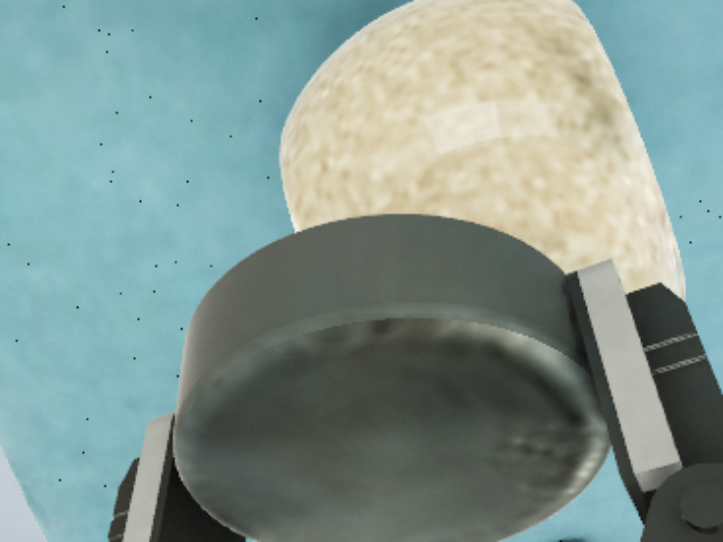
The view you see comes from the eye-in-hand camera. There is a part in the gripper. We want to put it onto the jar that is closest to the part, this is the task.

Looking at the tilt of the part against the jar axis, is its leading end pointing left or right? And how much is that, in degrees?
1° right

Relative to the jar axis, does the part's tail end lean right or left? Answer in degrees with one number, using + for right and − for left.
-1

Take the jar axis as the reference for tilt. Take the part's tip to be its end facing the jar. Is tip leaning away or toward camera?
toward

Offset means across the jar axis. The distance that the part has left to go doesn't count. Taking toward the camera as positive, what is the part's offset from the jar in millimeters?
17.1 mm
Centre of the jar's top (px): (520, 354)
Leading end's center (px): (387, 365)
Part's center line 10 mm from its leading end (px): (391, 414)
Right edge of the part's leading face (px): (590, 333)
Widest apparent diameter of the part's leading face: 406 px
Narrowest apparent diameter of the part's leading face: 259 px
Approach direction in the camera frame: [-0.04, -0.63, 0.78]
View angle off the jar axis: 43°
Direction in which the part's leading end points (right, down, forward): [-0.05, -0.74, 0.67]
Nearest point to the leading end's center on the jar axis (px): (536, 415)
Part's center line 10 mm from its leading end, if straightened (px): (391, 408)
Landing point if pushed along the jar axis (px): (383, 305)
